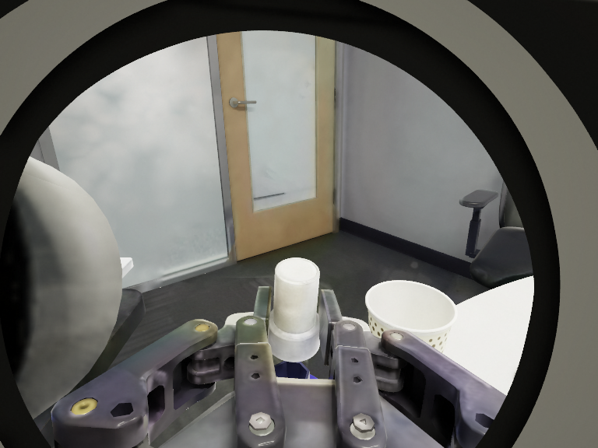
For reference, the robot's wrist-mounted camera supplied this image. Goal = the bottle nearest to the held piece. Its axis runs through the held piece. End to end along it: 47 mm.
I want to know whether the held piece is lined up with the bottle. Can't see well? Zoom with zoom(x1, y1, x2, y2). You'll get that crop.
zoom(160, 210, 390, 440)
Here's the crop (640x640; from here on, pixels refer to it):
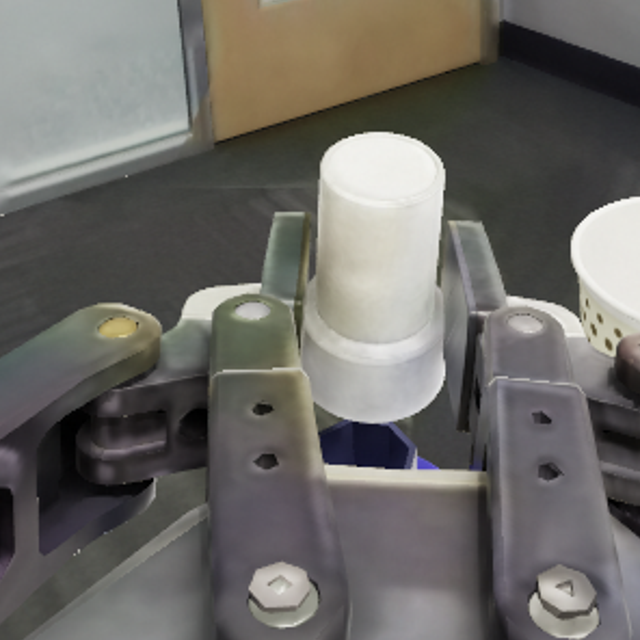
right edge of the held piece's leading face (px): [444, 364]
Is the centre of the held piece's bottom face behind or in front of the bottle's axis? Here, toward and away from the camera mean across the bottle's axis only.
in front
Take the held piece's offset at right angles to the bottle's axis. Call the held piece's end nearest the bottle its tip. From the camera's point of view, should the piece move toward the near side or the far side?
Toward the far side.
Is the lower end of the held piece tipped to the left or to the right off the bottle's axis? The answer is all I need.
left
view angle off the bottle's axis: 47.5 deg
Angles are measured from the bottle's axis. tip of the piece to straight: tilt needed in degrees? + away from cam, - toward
-8.9°
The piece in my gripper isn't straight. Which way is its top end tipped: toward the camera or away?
Toward the camera.
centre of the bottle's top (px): [360, 455]
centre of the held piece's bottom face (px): [370, 363]
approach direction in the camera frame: [0.02, 0.94, 0.33]
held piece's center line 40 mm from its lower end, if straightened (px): [365, 179]
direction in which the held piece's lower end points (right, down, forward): [-0.06, 0.88, 0.47]
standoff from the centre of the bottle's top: 24.0 mm
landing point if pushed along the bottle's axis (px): [373, 462]
